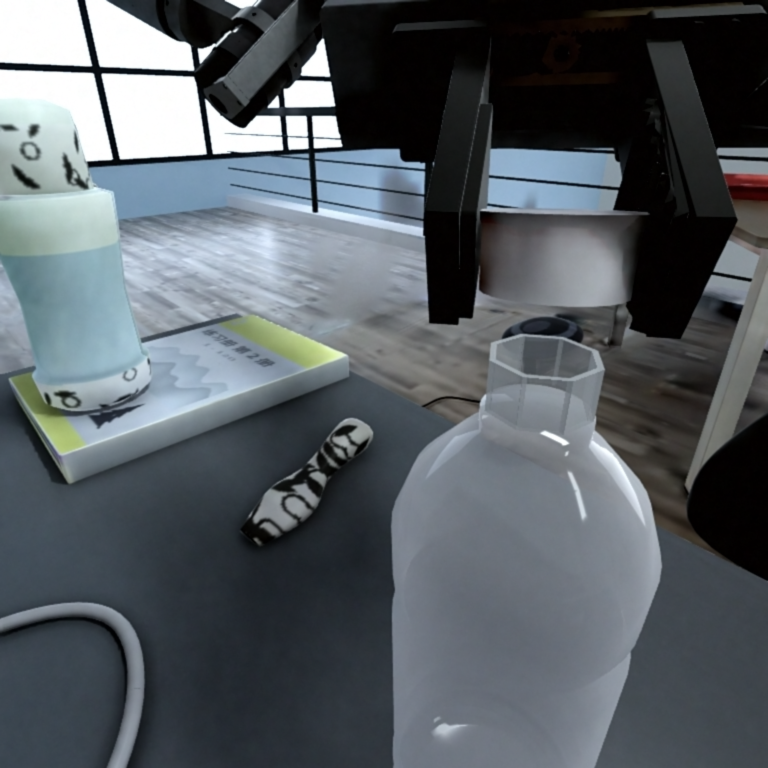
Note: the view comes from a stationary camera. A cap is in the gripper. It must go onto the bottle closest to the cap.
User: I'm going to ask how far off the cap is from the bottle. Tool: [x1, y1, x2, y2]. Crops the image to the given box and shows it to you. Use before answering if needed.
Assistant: [410, 140, 710, 440]
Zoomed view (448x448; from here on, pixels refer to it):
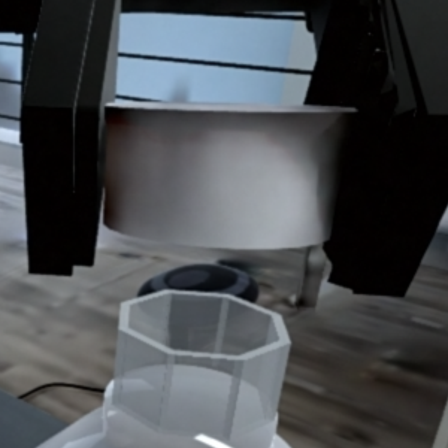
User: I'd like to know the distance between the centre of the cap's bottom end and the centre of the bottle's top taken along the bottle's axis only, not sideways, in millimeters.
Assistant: 15.0
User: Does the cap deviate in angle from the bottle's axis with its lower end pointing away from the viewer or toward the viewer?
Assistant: Toward
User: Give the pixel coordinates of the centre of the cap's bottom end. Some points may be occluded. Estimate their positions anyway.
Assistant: (212, 226)
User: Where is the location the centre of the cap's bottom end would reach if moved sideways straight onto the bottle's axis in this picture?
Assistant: (215, 227)
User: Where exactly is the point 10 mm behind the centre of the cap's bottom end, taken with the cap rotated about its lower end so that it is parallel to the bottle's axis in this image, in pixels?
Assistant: (222, 156)
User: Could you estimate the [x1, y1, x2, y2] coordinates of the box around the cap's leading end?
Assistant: [102, 209, 331, 249]
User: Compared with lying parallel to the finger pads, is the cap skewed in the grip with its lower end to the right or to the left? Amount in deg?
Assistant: 0.0 degrees
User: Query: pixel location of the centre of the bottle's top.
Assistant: (201, 321)
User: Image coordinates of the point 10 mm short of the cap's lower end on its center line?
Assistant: (221, 155)
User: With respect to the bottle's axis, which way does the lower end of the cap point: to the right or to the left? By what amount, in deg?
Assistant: 1.3 degrees right
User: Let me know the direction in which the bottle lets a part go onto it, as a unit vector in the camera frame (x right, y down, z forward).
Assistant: [0.01, 0.89, 0.46]
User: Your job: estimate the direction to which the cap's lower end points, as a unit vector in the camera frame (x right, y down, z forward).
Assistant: [-0.01, 0.94, 0.35]
